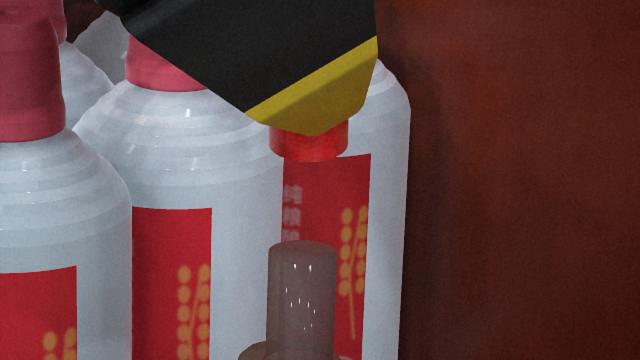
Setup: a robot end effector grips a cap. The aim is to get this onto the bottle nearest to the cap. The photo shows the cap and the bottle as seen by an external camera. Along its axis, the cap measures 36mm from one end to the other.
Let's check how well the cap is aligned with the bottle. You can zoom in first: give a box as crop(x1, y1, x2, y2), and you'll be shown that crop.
crop(190, 80, 400, 290)
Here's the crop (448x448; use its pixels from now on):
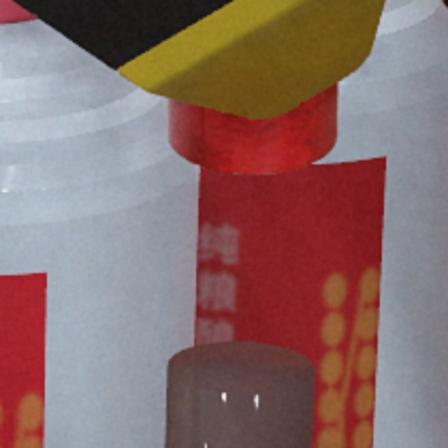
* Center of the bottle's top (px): (241, 367)
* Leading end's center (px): (252, 140)
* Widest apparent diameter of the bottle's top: 147 px
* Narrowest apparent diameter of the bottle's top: 53 px
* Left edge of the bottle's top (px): (166, 364)
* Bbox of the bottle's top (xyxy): [168, 341, 315, 394]
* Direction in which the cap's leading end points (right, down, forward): [-0.01, 0.89, 0.45]
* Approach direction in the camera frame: [-0.04, 0.95, 0.32]
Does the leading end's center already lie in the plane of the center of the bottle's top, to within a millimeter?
No
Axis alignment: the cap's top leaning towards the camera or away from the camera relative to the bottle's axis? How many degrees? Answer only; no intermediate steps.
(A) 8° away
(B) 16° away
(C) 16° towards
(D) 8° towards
D
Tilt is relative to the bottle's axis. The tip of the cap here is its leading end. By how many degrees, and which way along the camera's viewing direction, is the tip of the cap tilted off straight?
8° away from the camera
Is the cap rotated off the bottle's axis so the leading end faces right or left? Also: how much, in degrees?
1° right
